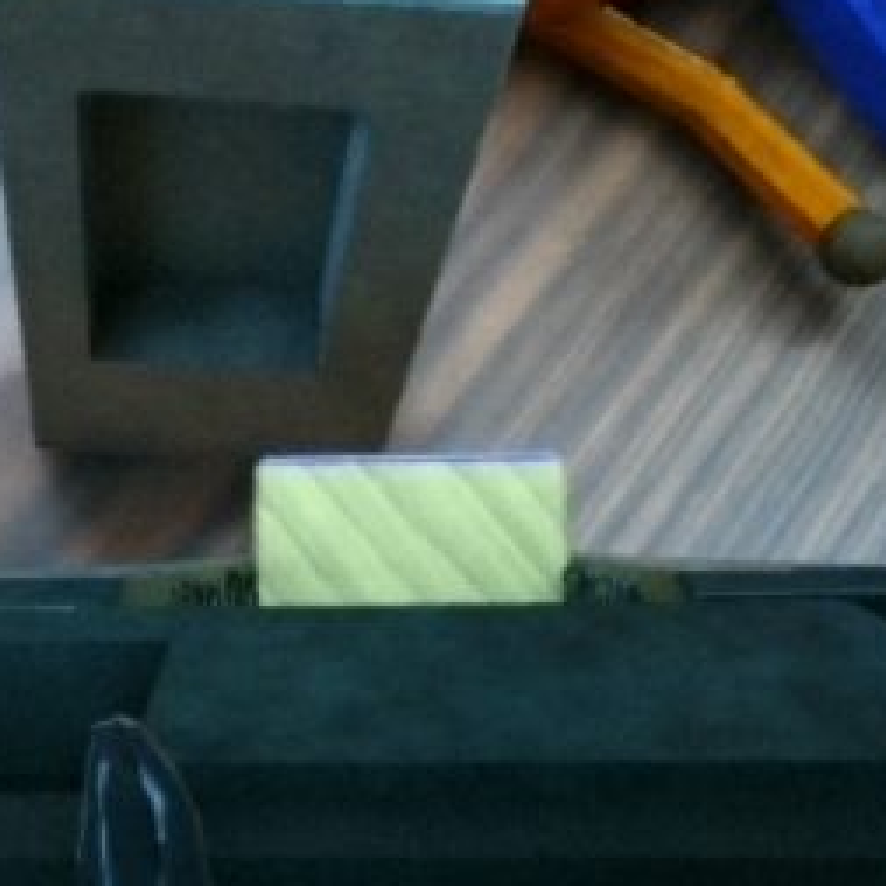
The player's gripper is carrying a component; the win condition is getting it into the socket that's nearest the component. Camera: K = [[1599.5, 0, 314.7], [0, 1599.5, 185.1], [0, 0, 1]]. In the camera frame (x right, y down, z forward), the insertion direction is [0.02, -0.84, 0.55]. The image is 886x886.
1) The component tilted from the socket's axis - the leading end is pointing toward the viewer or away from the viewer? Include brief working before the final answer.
Leading end at (415, 524)
10 mm back along its center line: (417, 610)
If it were straight, that would be at (416, 606)
The difference has a component of 4.2 px away from the viewer
At about 2.88 px/mm, that's 4.2 / 2.88 = 1.5 mm
Its back end leans asin(1.5 / 10) = 9° that way, so its leading end points toward the viewer
Final answer: Toward

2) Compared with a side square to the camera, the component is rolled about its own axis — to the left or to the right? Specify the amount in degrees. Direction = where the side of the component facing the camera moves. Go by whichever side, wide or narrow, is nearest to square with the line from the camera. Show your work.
Across its leading end, its midline runs from (284, 526) to (548, 522)
Square to the camera, that would run from (284, 525) to (548, 523)
So it's rolled about 1° to the left
Final answer: Left, 1 degree

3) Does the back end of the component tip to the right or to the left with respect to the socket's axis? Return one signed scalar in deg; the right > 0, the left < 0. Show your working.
Leading end at (415, 524)
10 mm back along its center line: (417, 610)
If it were straight, that would be at (416, 606)
The difference has a component of 1.5 px to the right
At about 8.61 px/mm, that's 1.5 / 8.61 = 0.2 mm
Its back end leans asin(0.2 / 10) = 1° that way, so its leading end points to the left
Final answer: +1

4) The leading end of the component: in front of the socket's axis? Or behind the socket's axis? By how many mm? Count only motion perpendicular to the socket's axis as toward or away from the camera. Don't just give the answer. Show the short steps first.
Leading end at (415, 524), socket at (213, 250)
Gap along the axis ≈ 32.6 mm
Pushed straight in, it lands at (412, 286)
Its miss has a component of 30.9 px away from the viewer
Scale that way ≈ 3.94 px/mm
Offset = 30.9 / 3.94 = 7.8 mm
Final answer: Behind, 7.8 mm

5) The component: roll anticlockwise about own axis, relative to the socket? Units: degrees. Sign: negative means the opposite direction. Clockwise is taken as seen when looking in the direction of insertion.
+10
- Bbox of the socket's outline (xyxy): [74, 88, 373, 373]
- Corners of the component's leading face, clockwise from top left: (253, 455), (565, 450), (537, 576), (306, 578)
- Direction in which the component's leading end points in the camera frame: [0.00, -0.91, 0.42]
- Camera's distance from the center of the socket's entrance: 20.3 cm
